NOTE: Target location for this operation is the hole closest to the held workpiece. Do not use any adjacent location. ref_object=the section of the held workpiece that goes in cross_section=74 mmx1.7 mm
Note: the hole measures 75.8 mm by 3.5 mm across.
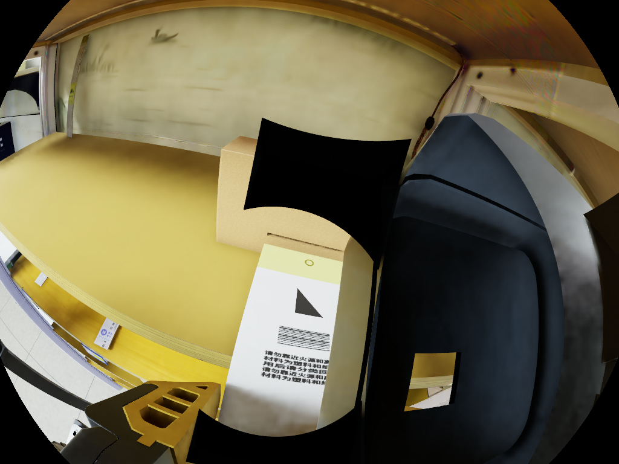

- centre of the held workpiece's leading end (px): (309, 254)
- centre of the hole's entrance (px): (310, 244)
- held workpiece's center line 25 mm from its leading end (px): (308, 278)
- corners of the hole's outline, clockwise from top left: (267, 232), (352, 253), (351, 255), (266, 235)
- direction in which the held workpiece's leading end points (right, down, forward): [0.05, -0.60, 0.80]
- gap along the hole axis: 16.0 mm
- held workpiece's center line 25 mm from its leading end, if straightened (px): (307, 277)
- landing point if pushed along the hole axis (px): (310, 242)
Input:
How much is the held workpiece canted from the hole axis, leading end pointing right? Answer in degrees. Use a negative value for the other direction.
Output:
0
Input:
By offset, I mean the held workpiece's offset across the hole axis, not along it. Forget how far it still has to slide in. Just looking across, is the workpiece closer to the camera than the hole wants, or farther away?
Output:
closer
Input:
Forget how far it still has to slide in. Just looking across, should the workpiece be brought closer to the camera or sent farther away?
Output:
farther away
